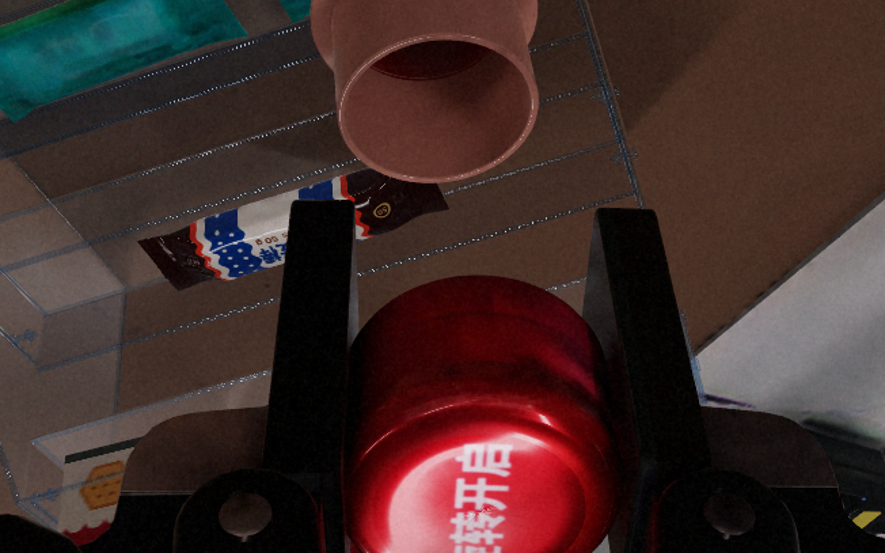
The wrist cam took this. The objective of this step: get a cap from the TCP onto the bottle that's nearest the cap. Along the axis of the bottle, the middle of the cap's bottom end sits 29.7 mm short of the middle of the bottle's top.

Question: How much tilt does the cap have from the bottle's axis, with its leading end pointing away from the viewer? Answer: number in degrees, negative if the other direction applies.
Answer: 15
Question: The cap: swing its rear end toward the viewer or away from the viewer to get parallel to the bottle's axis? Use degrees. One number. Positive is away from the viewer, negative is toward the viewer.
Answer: 15
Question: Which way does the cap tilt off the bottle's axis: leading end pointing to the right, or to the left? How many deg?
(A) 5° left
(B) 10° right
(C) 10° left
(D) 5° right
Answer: D
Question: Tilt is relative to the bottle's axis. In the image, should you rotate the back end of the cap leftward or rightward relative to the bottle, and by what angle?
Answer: Rightward, 5°
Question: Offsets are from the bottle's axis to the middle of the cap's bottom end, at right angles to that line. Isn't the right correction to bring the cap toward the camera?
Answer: Yes
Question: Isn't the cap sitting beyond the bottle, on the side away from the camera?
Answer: Yes
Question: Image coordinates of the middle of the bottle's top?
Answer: (439, 114)
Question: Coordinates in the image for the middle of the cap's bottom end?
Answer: (475, 378)
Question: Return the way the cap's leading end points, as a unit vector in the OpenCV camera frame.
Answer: [-0.03, -0.55, 0.83]
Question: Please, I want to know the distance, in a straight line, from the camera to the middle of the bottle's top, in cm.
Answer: 14.3 cm
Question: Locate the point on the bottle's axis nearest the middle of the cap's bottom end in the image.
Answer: (472, 316)
